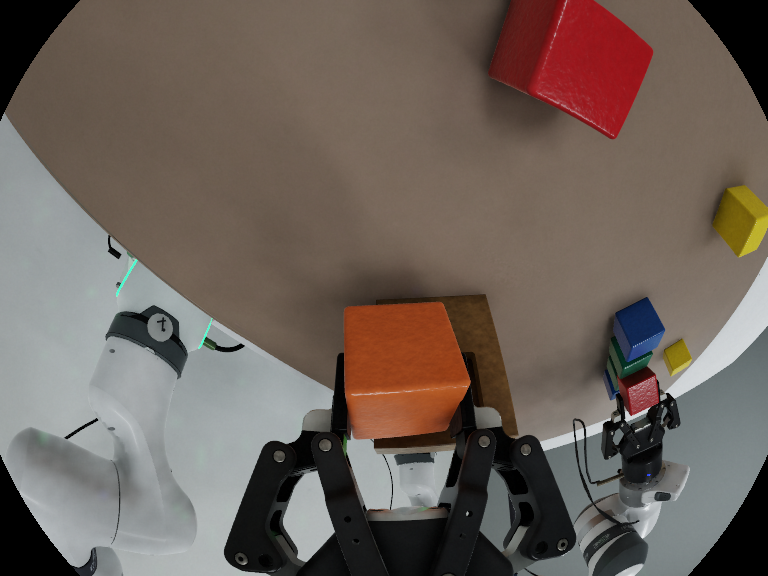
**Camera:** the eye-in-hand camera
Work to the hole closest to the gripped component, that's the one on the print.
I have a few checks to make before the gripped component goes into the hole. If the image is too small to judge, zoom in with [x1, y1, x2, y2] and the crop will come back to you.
[250, 266, 560, 576]
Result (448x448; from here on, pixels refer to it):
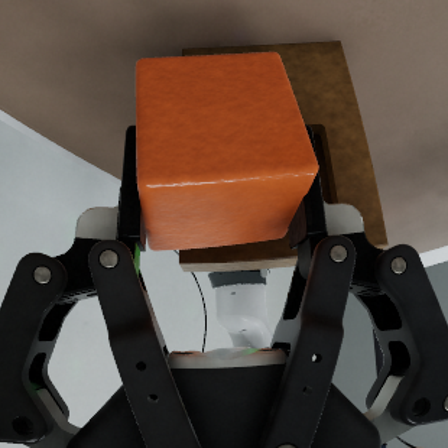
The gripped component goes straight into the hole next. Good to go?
No. Tilt the gripped component's back end 4° left and 10° closer to the camera, pivoting on its leading end. Roll it 6° clockwise, as seen from its back end. Move the gripped component 28 mm right and 20 mm farther from the camera. Then slide it straight in.
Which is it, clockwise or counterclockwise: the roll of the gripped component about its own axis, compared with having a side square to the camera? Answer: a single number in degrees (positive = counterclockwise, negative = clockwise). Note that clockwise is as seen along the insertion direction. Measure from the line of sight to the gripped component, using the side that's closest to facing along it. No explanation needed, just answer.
13
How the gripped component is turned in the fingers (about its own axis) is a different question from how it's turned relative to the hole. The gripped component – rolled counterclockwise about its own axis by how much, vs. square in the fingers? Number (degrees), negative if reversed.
5
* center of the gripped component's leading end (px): x=210, y=189
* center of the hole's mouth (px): x=279, y=175
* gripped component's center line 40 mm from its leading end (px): x=217, y=126
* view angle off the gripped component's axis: 29°
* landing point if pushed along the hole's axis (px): x=212, y=210
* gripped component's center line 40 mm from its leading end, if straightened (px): x=205, y=144
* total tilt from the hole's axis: 11°
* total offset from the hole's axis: 34 mm
